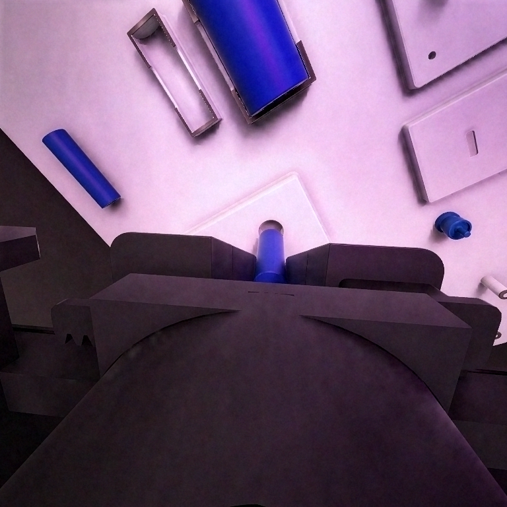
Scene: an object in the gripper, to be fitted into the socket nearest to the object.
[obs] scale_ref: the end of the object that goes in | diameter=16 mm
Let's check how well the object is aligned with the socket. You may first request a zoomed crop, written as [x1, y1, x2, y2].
[230, 200, 330, 300]
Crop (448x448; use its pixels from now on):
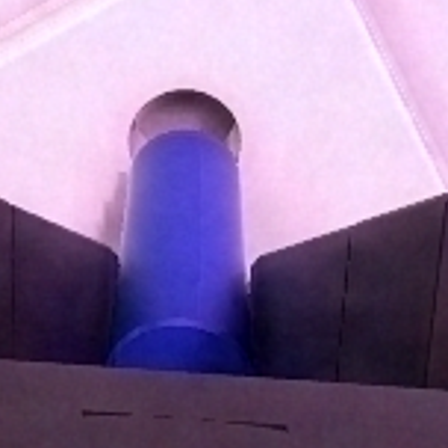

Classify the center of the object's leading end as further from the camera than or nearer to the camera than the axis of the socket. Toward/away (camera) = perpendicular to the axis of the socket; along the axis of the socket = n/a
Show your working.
Leading end at (184, 178), socket at (184, 143)
Gap along the axis ≈ 8.2 mm
Pushed straight in, it lands at (185, 155)
Its miss has a component of 11.8 px further from the camera
Scale that way ≈ 6.12 px/mm
Offset = 11.8 / 6.12 = 1.9 mm
Answer: Further

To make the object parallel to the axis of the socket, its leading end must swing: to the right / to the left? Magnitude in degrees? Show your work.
Leading end at (184, 178)
30 mm back along its center line: (180, 288)
If it were straight, that would be at (181, 286)
The difference has a component of 0.5 px to the left
At about 8.23 px/mm, that's 0.5 / 8.23 = 0.1 mm
Its back end leans asin(0.1 / 30) = 0° that way
Answer: 0 degrees

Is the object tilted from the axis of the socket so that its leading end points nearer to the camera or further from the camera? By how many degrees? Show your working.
If it were straight, the object would be seen about 26° from end-on
It's seen about 26° from end-on
Its back end leans 26 - 26 = 0°
Answer: 0 degrees

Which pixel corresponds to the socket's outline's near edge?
(185, 90)

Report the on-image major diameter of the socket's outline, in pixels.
113 px

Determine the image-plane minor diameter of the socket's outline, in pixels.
103 px

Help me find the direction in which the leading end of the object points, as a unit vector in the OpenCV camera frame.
[0.07, -0.49, 0.87]

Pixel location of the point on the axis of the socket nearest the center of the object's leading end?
(183, 166)
